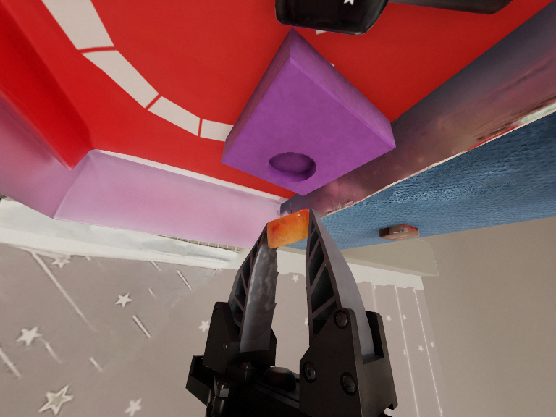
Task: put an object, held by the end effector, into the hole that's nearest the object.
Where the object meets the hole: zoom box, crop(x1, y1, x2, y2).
crop(220, 130, 340, 250)
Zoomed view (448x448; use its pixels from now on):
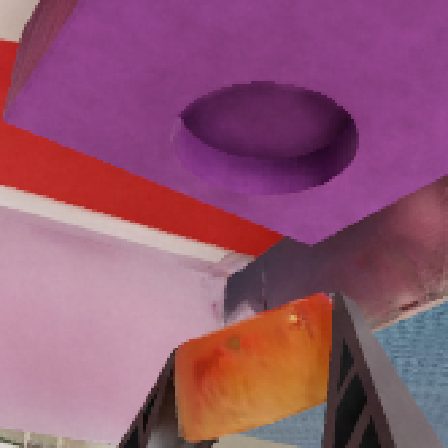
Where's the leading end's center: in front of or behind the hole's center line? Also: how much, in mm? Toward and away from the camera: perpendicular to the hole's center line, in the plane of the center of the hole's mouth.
3.1 mm behind
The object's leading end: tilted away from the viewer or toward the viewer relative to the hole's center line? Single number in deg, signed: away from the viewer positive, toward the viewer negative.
-23
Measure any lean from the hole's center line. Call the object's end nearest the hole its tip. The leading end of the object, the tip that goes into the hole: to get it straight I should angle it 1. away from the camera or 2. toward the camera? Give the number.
1
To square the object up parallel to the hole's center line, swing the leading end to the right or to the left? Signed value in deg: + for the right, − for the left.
+22
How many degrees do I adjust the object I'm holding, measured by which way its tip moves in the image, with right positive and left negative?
22°
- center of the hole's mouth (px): (264, 145)
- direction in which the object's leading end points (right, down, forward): [-0.34, -0.94, 0.03]
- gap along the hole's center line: 37.4 mm
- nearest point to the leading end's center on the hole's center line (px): (257, 313)
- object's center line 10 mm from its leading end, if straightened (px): (247, 369)
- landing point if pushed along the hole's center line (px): (257, 154)
